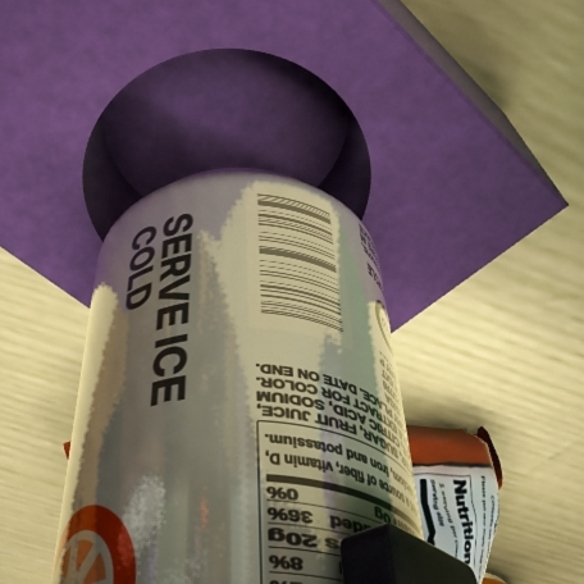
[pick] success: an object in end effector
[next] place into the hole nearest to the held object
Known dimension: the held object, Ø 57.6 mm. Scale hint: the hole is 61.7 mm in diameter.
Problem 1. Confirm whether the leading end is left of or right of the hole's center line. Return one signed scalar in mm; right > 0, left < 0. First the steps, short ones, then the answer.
Leading end at [237, 247], hole at [226, 189]
Gap along the axis ≈ 8.7 mm
Pushed straight in, it lands at [236, 226]
Its miss has a component of 9.2 px right
Scale that way ≈ 4.58 px/mm
Offset = 9.2 / 4.58 = 2.0 mm
Answer: +2.0
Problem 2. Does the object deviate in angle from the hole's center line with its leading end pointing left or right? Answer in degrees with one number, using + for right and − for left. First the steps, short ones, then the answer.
Leading end at [237, 247]
50 mm back along its center line: [238, 460]
If it were straight, that would be at [242, 416]
The difference has a component of 5.2 px left
At about 5.98 px/mm, that's 5.2 / 5.98 = 0.9 mm
Its tail end leans asin(0.9 / 50) = 1° that way, so its leading end points right
Answer: +1
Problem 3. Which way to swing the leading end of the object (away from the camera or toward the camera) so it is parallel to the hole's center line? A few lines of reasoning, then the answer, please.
If it were straight, the object would be seen about 33° from end-on
It's seen about 47° from end-on
Its tail end leans 47 - 33 = 14° away from the camera, so its leading end points toward the camera
Answer: away
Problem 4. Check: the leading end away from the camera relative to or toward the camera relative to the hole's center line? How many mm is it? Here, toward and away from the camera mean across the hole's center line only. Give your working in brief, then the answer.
Leading end at [237, 247], hole at [226, 189]
Gap along the axis ≈ 8.7 mm
Pushed straight in, it lands at [236, 226]
Its miss has a component of 37.4 px away from the camera
Scale that way ≈ 3.97 px/mm
Offset = 37.4 / 3.97 = 9.4 mm
Answer: away, 9.4 mm
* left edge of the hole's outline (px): [83, 193]
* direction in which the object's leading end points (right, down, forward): [0.02, -0.76, 0.65]
